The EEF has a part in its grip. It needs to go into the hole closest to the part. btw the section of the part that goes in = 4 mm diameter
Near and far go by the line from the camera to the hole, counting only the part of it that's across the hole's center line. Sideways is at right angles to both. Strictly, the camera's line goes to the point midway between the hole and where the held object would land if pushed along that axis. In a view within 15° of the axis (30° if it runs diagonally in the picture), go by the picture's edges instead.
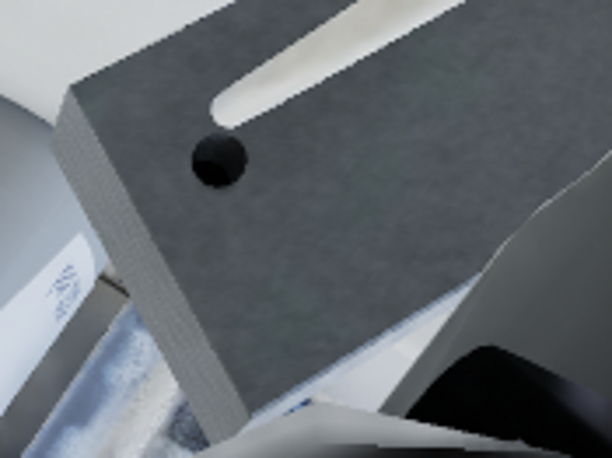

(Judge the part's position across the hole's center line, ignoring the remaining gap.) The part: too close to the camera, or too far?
Too close
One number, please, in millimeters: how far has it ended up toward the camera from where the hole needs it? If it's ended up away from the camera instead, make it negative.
+2 mm
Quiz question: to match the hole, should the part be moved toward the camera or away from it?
Away from it
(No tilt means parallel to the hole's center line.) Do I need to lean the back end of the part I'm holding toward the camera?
Yes.
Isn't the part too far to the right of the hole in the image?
No
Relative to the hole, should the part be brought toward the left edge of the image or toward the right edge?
It should be brought toward the right edge.
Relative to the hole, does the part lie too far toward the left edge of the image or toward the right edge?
It lies too far toward the left edge.
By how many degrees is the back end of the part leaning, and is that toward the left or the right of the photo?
13°, toward the right.
